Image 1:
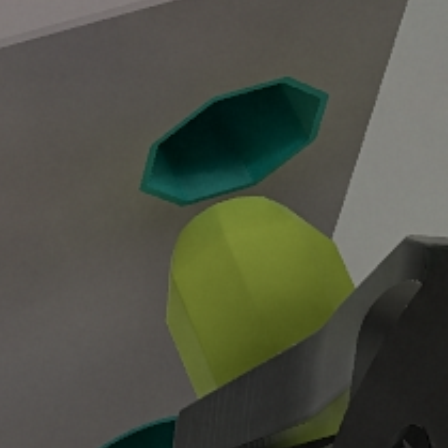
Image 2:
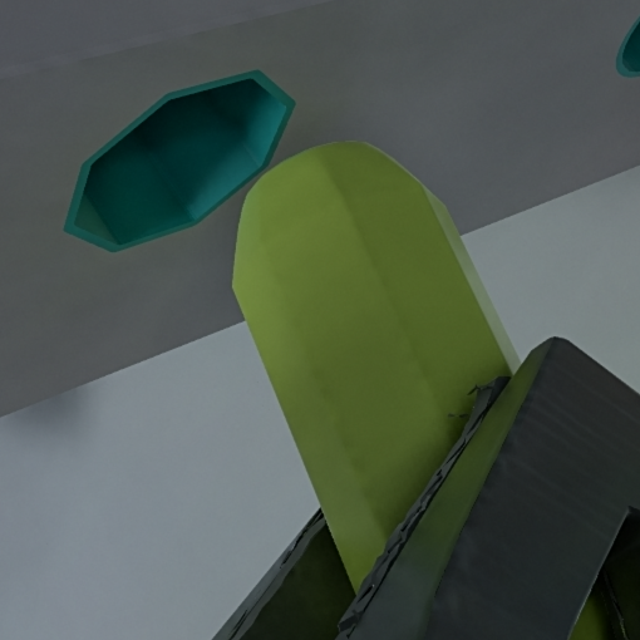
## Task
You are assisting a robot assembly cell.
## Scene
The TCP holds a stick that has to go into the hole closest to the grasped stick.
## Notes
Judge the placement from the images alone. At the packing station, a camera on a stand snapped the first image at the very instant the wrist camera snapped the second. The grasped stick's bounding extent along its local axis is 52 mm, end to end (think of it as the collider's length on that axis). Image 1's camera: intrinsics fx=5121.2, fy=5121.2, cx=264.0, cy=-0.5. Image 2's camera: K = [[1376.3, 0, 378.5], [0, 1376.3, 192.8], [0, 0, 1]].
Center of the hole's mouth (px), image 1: [234, 142]
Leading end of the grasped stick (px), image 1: [230, 235]
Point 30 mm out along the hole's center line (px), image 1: [350, 370]
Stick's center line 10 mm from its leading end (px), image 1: [259, 303]
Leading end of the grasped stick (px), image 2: [311, 179]
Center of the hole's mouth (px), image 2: [182, 164]
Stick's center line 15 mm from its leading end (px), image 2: [376, 327]
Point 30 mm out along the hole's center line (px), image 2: [379, 450]
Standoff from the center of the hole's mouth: 5 mm
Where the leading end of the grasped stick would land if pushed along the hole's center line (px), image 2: [282, 140]
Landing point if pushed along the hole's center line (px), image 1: [212, 199]
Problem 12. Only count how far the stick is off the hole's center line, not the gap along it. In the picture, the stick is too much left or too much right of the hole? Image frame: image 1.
Too much left
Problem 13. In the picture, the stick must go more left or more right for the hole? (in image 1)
More right
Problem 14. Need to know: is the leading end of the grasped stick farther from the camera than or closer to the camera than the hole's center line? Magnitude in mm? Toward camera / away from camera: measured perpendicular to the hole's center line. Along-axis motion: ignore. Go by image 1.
10 mm farther
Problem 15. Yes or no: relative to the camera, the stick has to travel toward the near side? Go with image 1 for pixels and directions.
Yes
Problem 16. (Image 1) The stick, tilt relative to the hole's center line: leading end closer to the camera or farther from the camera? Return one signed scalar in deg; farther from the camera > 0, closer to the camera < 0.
+11
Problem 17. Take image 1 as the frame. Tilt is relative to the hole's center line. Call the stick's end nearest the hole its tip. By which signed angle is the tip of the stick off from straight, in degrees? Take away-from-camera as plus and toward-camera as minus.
+11°
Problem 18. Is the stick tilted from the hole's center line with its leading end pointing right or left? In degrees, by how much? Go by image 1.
3° right
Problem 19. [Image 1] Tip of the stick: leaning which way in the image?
Right
